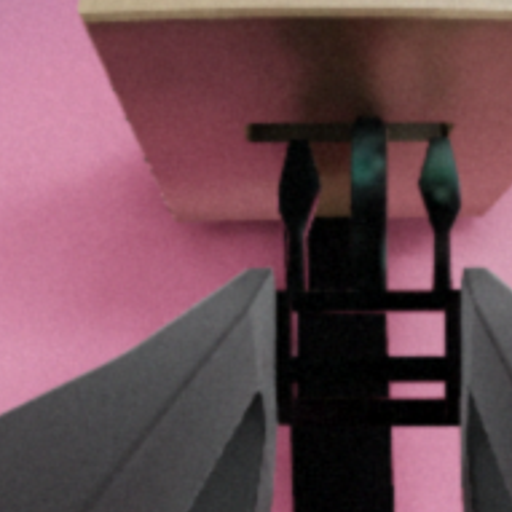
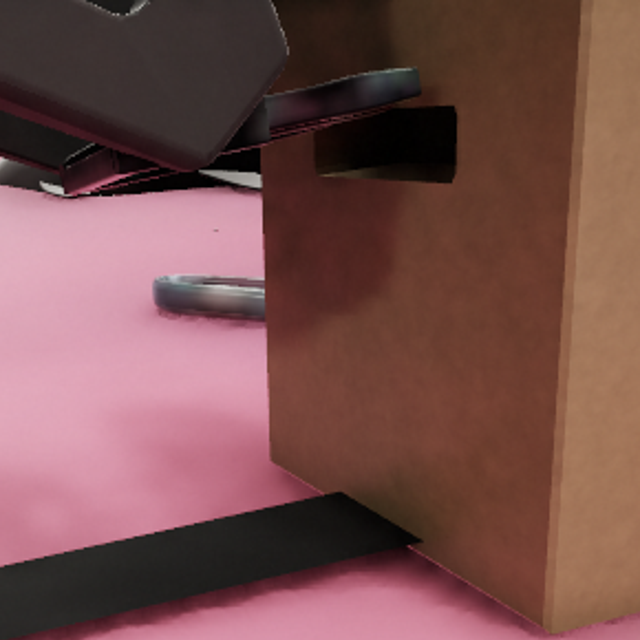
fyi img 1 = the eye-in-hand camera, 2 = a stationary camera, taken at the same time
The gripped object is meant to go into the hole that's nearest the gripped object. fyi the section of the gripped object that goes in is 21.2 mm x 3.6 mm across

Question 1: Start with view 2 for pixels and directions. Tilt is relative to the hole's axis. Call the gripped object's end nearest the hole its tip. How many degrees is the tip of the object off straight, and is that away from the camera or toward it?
2°, toward the camera
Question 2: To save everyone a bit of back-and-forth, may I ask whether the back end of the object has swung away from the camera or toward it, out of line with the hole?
Away
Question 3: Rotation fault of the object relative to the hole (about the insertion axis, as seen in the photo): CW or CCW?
CCW
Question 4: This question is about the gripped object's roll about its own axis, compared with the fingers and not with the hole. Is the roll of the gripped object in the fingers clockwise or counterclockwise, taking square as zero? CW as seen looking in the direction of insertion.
counterclockwise
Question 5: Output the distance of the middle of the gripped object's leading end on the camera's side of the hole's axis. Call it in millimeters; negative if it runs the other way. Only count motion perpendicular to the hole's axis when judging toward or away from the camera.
2.4
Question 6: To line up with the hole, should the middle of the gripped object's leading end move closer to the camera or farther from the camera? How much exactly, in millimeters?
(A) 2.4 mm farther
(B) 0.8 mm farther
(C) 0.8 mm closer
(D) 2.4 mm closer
A
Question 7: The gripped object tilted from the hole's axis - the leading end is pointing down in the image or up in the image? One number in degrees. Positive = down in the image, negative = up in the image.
-3
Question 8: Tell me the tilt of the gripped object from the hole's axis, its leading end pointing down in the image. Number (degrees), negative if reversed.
-3
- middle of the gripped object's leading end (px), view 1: (369, 119)
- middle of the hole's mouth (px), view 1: (348, 132)
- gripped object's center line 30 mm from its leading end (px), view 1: (369, 376)
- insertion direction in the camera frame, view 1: [-0.04, -0.99, 0.14]
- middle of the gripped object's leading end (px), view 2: (387, 95)
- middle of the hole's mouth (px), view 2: (377, 144)
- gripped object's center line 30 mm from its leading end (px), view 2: (134, 149)
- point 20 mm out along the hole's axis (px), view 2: (217, 168)
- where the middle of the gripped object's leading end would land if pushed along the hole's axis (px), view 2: (389, 95)
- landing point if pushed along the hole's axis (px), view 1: (369, 118)
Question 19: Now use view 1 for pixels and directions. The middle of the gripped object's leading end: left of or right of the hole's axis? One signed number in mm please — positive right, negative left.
2.5
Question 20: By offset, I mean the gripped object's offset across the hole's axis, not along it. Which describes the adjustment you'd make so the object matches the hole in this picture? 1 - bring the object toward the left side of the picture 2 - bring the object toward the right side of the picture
1
